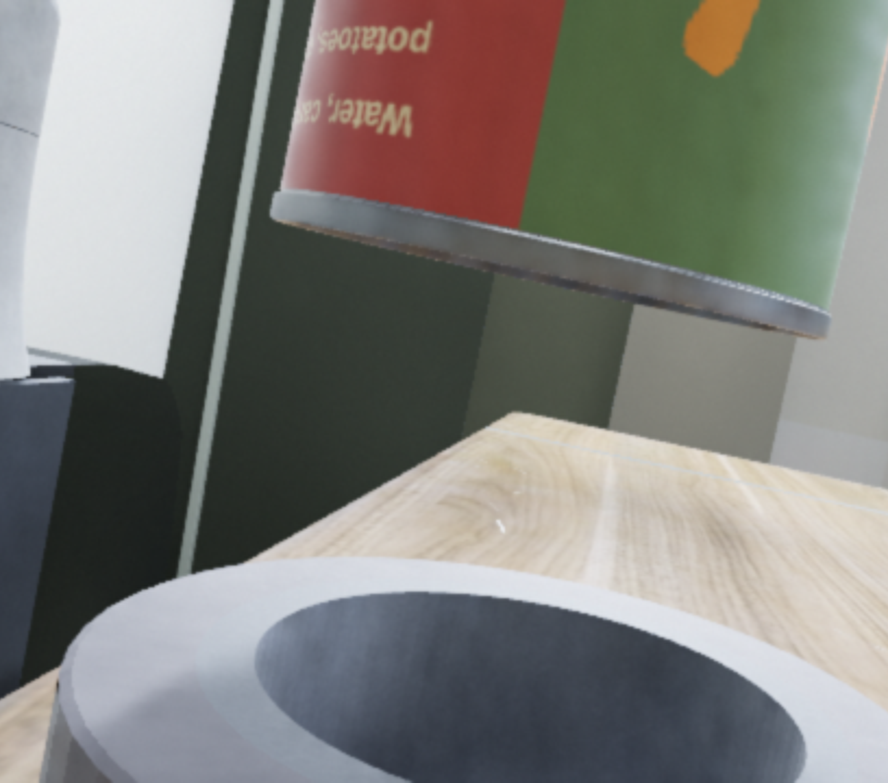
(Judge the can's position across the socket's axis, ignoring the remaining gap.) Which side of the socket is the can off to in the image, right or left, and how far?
Left, 8 mm
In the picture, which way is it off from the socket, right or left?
left
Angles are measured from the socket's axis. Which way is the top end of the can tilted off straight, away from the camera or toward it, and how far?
Toward the camera, 2 degrees
